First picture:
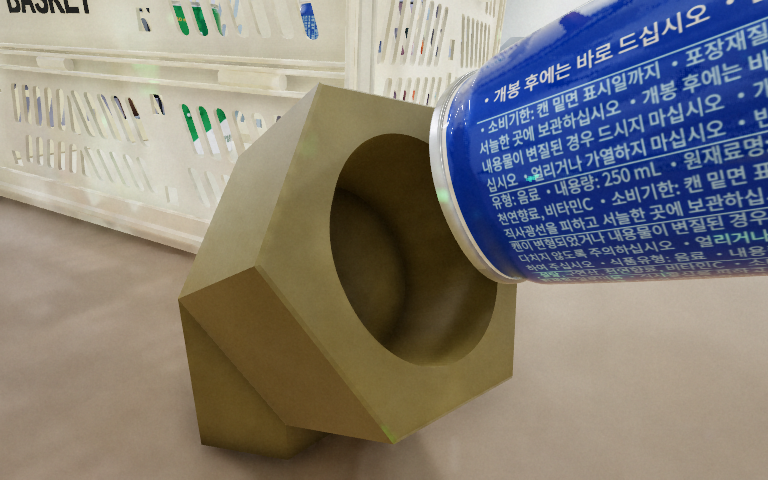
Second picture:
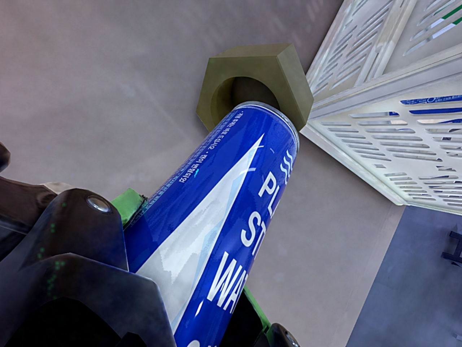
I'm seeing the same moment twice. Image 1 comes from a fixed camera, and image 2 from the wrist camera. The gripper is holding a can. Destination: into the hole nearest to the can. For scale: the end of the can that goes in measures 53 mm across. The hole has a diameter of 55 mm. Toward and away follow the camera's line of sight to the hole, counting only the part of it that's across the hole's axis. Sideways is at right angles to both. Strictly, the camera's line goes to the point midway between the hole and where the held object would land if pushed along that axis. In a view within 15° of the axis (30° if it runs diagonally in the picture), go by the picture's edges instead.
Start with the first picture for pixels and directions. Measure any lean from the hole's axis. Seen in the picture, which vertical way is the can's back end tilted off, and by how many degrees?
Down, 6.5°

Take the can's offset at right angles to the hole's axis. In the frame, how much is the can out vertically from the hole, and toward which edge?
9.3 mm, toward the top edge

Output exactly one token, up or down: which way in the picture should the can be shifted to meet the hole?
down

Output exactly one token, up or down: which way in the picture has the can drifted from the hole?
up

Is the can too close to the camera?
No.

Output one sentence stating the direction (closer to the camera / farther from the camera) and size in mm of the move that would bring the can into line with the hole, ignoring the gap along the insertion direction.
Move it 15.9 mm closer to the camera.

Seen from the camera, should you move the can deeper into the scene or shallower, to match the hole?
Shallower

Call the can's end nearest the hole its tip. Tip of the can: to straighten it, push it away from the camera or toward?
Away
